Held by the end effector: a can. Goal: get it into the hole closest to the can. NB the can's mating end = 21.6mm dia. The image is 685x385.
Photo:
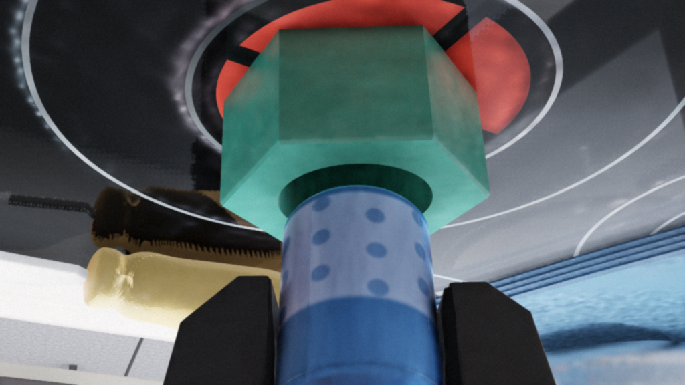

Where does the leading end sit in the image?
[356, 231]

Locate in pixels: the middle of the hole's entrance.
[355, 201]

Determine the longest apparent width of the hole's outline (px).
155 px

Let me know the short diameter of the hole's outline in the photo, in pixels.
70 px

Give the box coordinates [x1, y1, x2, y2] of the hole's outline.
[278, 163, 432, 233]

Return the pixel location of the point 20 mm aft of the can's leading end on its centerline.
[358, 347]

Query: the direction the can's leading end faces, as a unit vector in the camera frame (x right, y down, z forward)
[0.00, -0.73, 0.68]

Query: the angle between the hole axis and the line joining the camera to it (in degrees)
63.3°

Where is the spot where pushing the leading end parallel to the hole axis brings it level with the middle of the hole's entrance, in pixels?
[354, 202]

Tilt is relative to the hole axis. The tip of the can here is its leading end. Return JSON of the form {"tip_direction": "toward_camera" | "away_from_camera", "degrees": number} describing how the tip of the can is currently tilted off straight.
{"tip_direction": "away_from_camera", "degrees": 15.7}

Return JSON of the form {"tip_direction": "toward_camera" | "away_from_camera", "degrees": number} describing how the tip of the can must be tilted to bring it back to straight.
{"tip_direction": "toward_camera", "degrees": 15.7}

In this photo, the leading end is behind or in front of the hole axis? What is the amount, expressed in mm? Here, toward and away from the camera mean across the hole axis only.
behind, 0.1 mm

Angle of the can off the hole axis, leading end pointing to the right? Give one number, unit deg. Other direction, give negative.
+1.1
